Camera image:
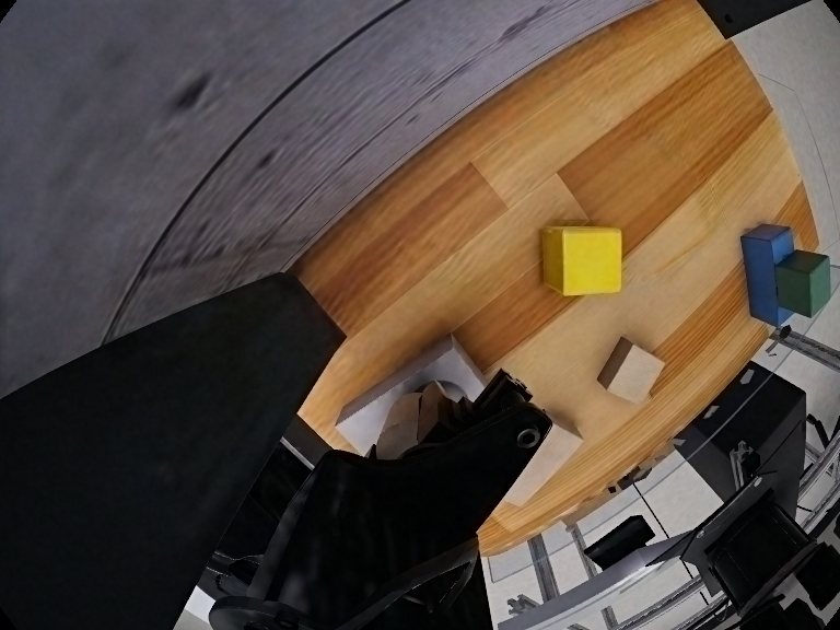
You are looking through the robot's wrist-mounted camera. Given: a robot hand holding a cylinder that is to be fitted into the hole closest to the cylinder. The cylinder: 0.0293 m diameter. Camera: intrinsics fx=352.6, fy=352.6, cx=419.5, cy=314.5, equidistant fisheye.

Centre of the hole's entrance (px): (439, 407)
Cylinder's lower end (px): (418, 421)
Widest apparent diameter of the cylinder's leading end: 63 px
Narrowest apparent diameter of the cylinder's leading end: 56 px
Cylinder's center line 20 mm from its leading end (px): (415, 441)
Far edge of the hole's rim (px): (438, 433)
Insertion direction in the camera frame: [0.02, -0.26, 0.97]
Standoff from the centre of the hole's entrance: 10 mm
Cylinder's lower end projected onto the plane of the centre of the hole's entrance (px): (419, 410)
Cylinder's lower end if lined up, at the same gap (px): (439, 418)
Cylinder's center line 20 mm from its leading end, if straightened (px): (417, 446)
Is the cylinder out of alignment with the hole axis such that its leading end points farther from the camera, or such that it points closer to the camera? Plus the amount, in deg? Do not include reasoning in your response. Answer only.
Farther, 6.7°
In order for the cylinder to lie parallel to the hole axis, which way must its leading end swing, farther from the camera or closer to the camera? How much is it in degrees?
Closer, 6.7°
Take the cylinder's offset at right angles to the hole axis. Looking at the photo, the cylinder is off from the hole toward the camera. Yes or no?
No
